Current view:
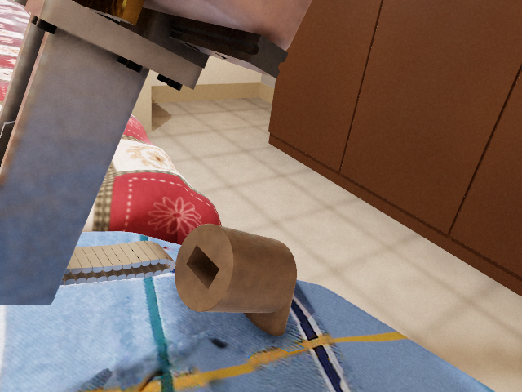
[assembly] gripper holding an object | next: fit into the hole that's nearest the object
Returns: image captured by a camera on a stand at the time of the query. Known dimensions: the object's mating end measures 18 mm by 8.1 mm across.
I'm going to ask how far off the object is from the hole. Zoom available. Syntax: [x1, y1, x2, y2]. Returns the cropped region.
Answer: [60, 132, 320, 392]
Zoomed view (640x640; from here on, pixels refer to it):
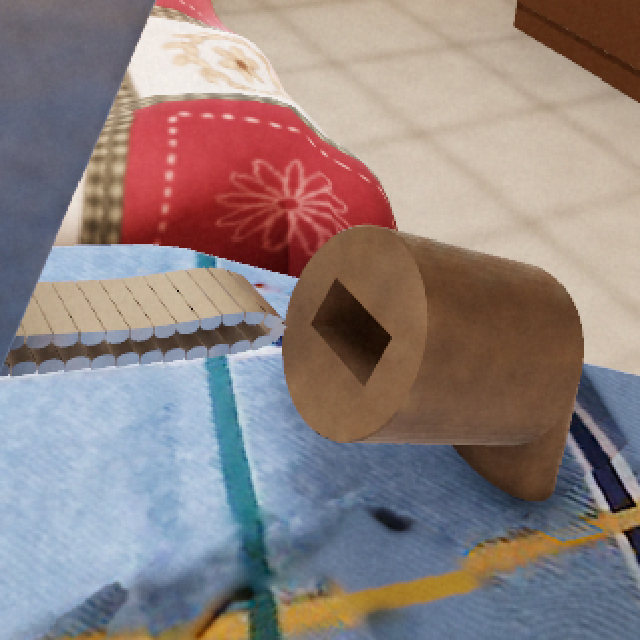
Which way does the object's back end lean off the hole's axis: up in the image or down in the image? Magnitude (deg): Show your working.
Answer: Leading end at [264, 306]
30 mm back along its center line: [87, 319]
If it were straight, that would be at [107, 283]
The difference has a component of 38.2 px down in the image
At about 6.55 px/mm, that's 38.2 / 6.55 = 5.8 mm
Its back end leans asin(5.8 / 30) = 11° that way, so its leading end points up in the image
Answer: down, 11°
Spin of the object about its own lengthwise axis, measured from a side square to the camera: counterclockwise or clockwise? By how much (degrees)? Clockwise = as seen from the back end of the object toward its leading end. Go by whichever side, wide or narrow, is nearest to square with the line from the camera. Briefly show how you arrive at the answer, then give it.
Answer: Across its leading end, its midline runs from [262, 318] to [267, 294]
Square to the camera, that would run from [265, 319] to [264, 293]
So it's rolled about 28° clockwise
Answer: clockwise, 28°
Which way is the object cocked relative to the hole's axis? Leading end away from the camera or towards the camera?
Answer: towards
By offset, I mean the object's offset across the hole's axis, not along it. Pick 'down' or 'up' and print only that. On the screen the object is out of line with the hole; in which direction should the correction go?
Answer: down
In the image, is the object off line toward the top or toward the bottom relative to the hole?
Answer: Toward the top
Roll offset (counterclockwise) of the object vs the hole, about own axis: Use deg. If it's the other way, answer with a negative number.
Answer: 7
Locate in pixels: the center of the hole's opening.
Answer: [349, 330]
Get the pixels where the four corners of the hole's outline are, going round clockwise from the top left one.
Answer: [336, 277], [392, 337], [364, 387], [310, 324]
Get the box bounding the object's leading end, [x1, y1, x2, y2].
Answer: [243, 273, 288, 341]
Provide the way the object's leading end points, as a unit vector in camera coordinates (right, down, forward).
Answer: [0.78, 0.03, 0.62]
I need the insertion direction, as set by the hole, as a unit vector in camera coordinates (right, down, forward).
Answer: [0.63, 0.23, 0.74]
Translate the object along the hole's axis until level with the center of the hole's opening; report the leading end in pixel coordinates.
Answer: [353, 319]
